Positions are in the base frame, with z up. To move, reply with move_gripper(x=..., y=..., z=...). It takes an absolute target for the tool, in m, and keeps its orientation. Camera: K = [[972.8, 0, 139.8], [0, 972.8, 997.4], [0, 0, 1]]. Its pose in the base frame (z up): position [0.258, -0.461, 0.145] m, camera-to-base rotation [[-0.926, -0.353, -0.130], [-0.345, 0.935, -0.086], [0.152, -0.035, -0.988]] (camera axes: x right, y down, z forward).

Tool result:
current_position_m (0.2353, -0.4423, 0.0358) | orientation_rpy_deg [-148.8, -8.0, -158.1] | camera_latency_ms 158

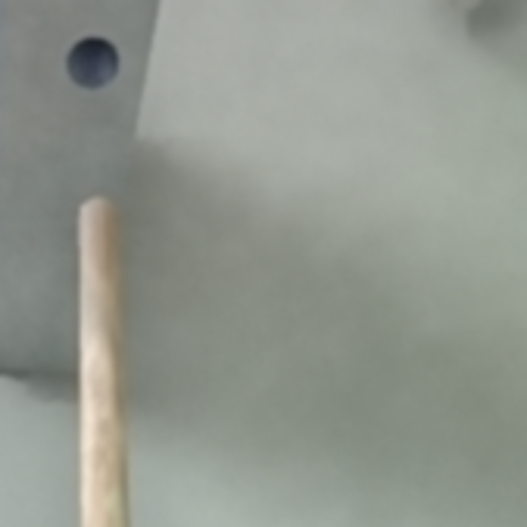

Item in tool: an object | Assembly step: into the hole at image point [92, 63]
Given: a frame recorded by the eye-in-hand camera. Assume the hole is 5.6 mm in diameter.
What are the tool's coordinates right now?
(0.2353, -0.4423, 0.0358)
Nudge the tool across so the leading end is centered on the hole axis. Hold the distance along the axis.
move_gripper(x=0.2361, y=-0.4419, z=0.0447)
